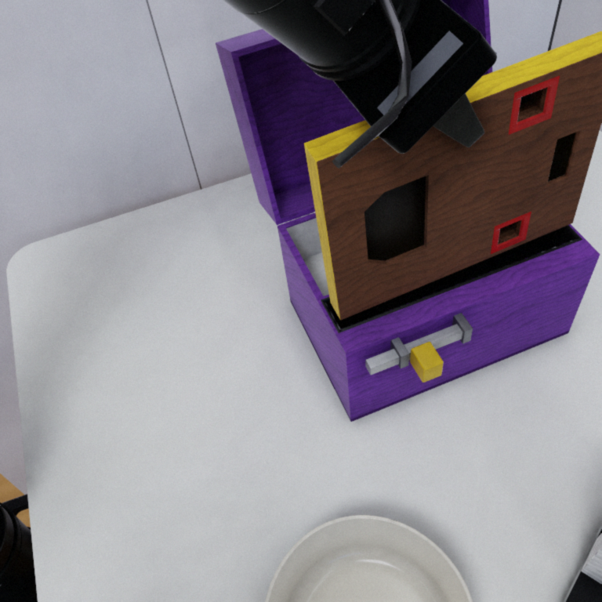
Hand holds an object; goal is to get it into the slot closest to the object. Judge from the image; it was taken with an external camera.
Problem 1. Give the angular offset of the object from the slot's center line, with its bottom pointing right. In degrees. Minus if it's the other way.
2

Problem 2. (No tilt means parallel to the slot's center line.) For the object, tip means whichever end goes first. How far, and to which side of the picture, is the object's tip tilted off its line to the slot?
2° to the right

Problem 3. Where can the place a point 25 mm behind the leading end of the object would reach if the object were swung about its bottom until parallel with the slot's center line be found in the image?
(457, 235)

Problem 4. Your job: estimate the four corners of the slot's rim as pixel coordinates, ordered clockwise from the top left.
(322, 300), (555, 213), (579, 238), (338, 329)

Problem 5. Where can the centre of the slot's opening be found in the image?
(452, 268)

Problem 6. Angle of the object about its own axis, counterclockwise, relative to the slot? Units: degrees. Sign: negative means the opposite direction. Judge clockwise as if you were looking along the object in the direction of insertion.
1

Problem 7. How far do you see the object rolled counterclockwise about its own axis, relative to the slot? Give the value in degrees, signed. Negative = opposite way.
1

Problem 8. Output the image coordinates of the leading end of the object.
(453, 262)

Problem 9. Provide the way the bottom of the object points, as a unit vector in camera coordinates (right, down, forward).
[0.14, 0.60, 0.79]

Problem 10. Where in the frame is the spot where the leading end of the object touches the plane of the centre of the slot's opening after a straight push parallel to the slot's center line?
(451, 274)

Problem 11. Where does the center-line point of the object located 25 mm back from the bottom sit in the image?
(455, 236)

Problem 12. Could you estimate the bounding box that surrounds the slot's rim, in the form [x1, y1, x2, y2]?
[322, 213, 579, 329]

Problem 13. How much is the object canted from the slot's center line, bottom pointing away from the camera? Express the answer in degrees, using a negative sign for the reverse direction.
2

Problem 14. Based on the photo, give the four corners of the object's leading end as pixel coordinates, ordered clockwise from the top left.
(330, 302), (558, 208), (573, 223), (340, 320)

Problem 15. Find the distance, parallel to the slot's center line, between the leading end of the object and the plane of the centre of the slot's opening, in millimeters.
12 mm

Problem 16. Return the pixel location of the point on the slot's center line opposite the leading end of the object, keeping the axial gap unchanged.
(454, 256)

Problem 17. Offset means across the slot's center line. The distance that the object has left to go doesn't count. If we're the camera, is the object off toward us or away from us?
toward us
